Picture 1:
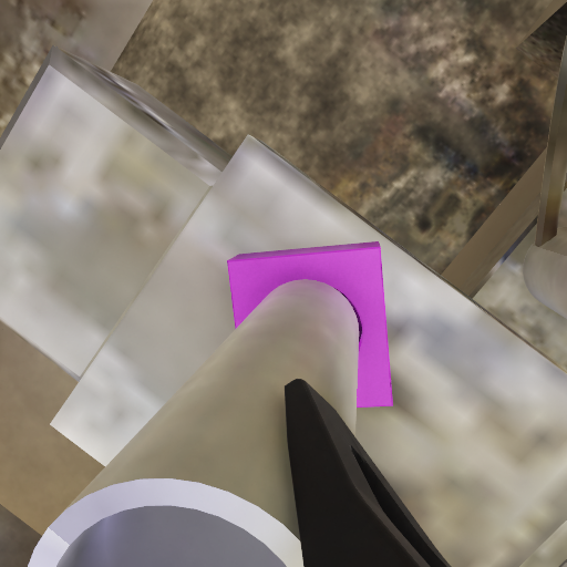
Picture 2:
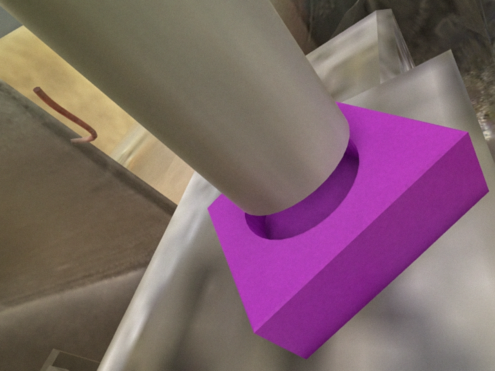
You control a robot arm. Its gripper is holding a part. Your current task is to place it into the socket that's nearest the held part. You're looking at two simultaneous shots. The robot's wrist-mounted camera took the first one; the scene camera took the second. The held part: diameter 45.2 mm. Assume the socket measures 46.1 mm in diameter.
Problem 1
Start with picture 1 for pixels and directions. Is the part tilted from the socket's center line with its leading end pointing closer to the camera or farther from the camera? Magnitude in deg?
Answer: 0 degrees
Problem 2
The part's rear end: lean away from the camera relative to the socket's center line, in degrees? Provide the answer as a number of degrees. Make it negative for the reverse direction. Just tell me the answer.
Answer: 0
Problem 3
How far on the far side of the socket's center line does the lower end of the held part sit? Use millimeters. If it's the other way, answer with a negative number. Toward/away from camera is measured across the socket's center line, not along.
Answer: -2.3
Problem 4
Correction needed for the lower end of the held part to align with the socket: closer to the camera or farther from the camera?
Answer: farther
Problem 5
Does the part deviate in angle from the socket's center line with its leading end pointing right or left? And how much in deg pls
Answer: 1 degree right
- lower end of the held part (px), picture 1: [305, 331]
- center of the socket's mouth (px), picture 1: [310, 332]
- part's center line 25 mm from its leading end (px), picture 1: [299, 347]
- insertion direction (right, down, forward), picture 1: [0.14, -0.17, 0.98]
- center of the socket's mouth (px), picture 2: [294, 181]
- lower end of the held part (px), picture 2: [285, 158]
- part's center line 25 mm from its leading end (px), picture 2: [236, 104]
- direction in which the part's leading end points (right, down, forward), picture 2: [0.64, 0.59, 0.49]
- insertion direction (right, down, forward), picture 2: [0.64, 0.58, 0.50]
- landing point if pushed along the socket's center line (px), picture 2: [299, 174]
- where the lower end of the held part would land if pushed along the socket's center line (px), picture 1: [307, 326]
